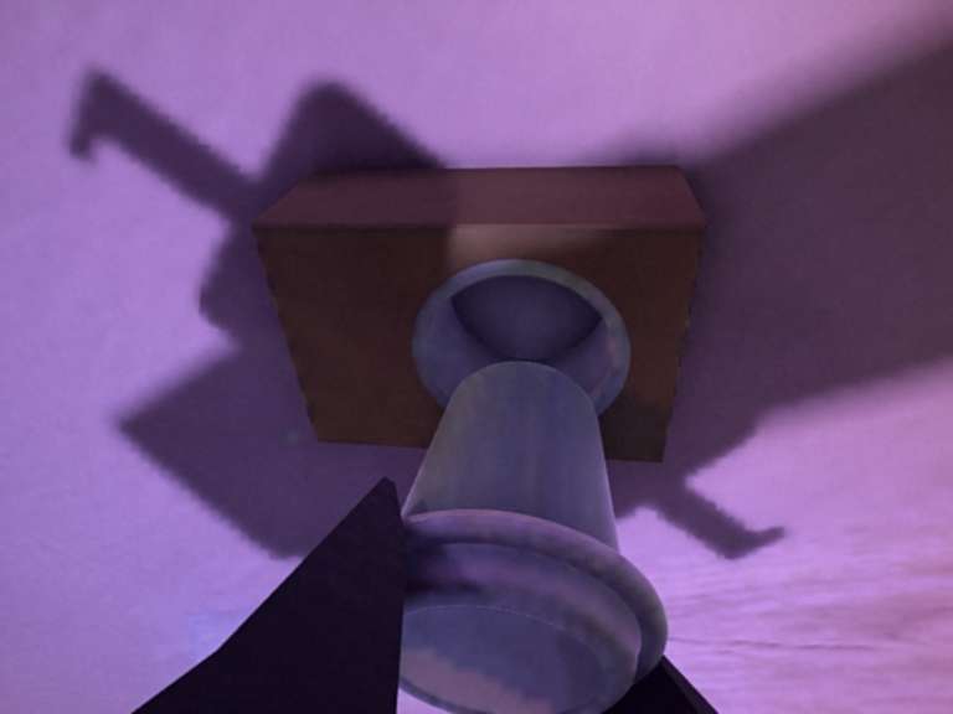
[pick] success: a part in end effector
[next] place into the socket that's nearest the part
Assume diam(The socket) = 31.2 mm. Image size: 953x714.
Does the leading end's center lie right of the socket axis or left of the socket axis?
Right

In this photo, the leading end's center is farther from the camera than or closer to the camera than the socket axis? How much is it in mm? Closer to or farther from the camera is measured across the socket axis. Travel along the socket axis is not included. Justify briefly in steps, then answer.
Leading end at (522,415), socket at (518,358)
Gap along the axis ≈ 4.1 mm
Pushed straight in, it lands at (523,399)
Its miss has a component of 39.9 px farther from the camera
Scale that way ≈ 4.62 px/mm
Offset = 39.9 / 4.62 = 8.6 mm
Answer: Farther, 8.6 mm

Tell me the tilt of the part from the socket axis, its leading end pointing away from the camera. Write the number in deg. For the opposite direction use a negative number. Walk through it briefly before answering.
Leading end at (522,415)
30 mm back along its center line: (502,574)
If it were straight, that would be at (503,572)
The difference has a component of 1.9 px farther from the camera
At about 4.64 px/mm, that's 1.9 / 4.64 = 0.4 mm
Its tail end leans asin(0.4 / 30) = 1° that way, so its leading end points closer to the camera
Answer: -1

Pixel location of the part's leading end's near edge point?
(530,357)

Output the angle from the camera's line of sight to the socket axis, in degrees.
36°

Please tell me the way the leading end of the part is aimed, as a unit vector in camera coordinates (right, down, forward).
[0.15, -0.59, 0.80]
